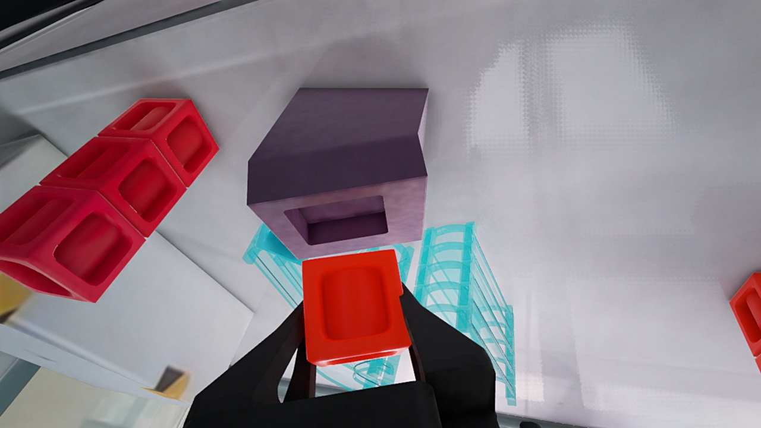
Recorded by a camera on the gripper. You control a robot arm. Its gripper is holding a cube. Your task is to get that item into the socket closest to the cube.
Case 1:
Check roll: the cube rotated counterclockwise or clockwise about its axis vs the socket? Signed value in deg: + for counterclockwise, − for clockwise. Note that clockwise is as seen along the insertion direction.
-7.3
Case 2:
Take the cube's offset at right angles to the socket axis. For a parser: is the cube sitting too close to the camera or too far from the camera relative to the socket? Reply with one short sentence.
It is too far from the camera.
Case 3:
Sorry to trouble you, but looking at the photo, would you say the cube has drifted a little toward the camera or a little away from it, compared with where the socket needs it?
away
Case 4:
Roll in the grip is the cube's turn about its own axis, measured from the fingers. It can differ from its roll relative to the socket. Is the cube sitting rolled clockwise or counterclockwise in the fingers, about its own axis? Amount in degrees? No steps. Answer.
7.3 degrees clockwise
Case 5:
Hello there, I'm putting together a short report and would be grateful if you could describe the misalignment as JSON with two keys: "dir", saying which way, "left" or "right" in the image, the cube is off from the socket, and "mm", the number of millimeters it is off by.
{"dir": "right", "mm": 2.2}
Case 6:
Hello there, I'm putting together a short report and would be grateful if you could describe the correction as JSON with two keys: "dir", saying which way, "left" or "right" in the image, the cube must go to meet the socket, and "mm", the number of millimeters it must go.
{"dir": "left", "mm": 2.2}
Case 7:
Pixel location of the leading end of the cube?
(350, 267)
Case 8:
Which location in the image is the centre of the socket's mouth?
(341, 223)
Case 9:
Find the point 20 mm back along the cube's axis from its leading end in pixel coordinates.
(354, 305)
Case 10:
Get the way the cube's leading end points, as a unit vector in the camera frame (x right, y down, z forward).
[-0.15, -0.89, 0.43]
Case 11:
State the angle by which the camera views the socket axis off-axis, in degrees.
64.9
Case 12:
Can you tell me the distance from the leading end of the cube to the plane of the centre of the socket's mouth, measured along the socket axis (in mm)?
24.7
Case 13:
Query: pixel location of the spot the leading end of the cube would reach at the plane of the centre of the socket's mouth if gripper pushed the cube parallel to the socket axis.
(345, 224)
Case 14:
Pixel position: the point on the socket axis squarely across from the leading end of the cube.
(345, 266)
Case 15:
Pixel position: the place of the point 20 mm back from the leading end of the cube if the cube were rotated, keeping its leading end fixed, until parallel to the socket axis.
(354, 306)
